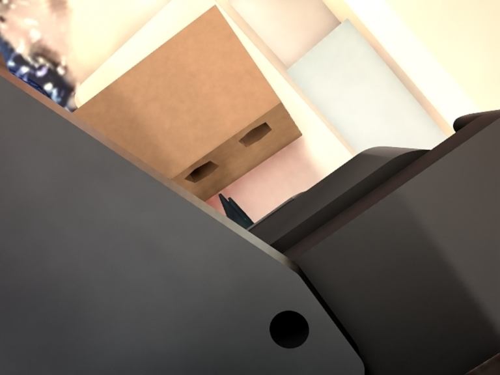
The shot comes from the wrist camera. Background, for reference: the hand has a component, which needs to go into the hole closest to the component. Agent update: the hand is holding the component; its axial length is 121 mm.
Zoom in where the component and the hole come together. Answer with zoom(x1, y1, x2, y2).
zoom(130, 90, 270, 230)
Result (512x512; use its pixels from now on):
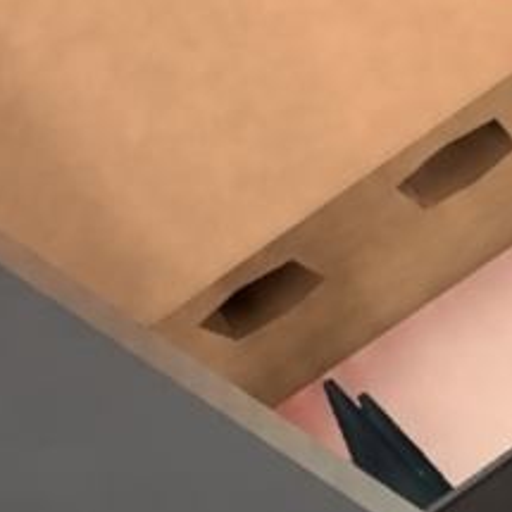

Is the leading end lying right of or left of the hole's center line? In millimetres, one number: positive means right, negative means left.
2.3

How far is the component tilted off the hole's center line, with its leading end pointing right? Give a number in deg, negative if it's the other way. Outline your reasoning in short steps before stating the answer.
Leading end at (344, 387)
10 mm back along its center line: (401, 479)
If it were straight, that would be at (399, 480)
The difference has a component of 2.0 px right
At about 11.18 px/mm, that's 2.0 / 11.18 = 0.2 mm
Its rear end leans asin(0.2 / 10) = 1° that way, so its leading end points left
=> -1

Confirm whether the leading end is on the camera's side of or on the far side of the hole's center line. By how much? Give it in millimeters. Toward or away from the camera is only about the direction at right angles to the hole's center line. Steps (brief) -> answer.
Leading end at (344, 387), hole at (263, 301)
Gap along the axis ≈ 12.1 mm
Pushed straight in, it lands at (279, 280)
Its miss has a component of 10.3 px towards the camera
Scale that way ≈ 3.51 px/mm
Offset = 10.3 / 3.51 = 2.9 mm
=> Camera's side, 2.9 mm

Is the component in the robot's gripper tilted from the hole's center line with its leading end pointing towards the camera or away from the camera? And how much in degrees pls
0°

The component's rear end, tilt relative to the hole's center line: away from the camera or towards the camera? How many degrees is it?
0°

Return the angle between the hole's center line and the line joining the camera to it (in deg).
71°

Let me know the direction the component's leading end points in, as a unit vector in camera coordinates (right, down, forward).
[-0.53, -0.82, 0.24]

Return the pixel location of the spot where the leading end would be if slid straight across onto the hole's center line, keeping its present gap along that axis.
(326, 407)
